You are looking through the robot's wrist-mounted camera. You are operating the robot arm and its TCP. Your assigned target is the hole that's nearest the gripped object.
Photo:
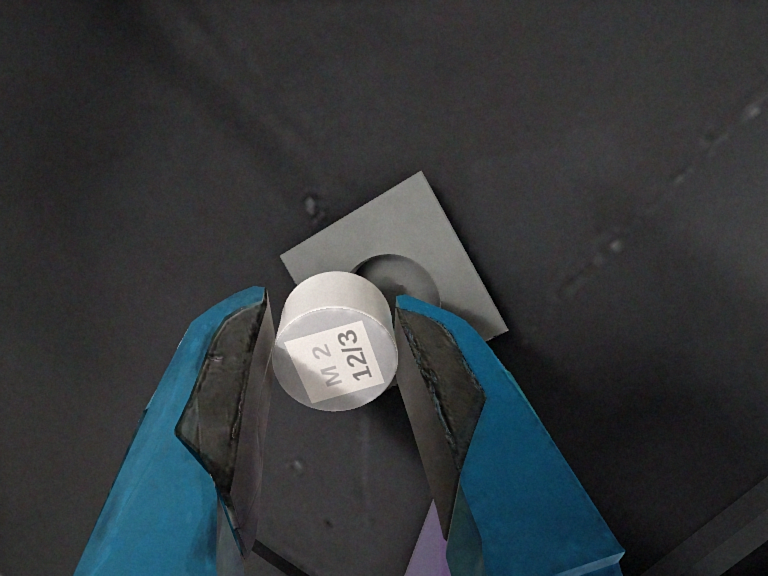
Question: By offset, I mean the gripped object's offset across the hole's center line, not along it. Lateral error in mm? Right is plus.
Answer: -17.3 mm
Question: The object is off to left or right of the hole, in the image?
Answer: Left
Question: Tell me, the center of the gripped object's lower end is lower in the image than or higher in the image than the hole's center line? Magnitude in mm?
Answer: 3.2 mm lower
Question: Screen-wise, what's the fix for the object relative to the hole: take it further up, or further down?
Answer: Take it further up on the screen.
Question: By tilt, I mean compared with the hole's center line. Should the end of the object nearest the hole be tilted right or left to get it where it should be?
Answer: right
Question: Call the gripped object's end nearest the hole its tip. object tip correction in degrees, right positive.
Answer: 14
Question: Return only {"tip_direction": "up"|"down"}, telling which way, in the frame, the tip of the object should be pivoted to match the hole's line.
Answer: {"tip_direction": "down"}
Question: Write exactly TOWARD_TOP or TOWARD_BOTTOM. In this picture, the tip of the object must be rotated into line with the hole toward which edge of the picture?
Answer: TOWARD_BOTTOM
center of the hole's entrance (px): (388, 305)
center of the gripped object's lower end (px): (337, 321)
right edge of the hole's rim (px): (440, 307)
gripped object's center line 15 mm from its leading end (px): (336, 342)
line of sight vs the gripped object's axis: 29°
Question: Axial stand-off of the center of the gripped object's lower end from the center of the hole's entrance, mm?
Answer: Hard to tell when looking along the axis: roughly 16 to 32 mm. A look from the side would help.
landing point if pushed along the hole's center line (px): (348, 312)
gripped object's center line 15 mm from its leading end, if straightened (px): (325, 331)
